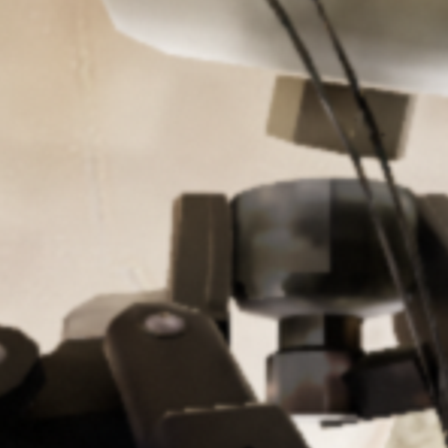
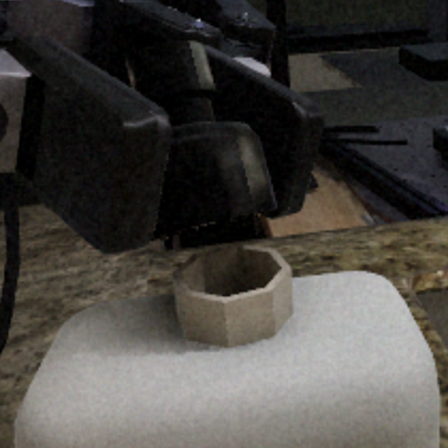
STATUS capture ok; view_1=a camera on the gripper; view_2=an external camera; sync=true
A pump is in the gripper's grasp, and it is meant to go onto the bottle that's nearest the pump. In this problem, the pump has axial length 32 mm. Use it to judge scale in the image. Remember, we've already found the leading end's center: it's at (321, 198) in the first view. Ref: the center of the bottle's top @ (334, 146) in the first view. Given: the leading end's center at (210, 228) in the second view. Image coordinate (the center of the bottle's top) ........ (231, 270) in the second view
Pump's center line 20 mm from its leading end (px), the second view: (181, 112)
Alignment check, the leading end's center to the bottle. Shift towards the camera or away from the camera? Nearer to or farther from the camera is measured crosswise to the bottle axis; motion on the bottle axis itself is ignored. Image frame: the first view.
Away
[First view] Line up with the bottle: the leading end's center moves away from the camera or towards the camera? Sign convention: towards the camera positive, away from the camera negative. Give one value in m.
-0.0036
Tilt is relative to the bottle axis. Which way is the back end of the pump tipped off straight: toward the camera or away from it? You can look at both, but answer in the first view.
The back end is tipped toward the camera.
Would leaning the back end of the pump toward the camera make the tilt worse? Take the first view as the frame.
Yes
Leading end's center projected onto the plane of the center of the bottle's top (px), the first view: (331, 148)
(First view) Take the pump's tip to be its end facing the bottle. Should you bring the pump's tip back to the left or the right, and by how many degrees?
The right, 11°
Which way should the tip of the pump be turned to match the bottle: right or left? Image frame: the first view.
Right
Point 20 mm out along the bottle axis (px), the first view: (305, 282)
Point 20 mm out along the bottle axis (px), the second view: (221, 157)
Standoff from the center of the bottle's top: 0.0070 m
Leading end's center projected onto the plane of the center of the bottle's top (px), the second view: (213, 266)
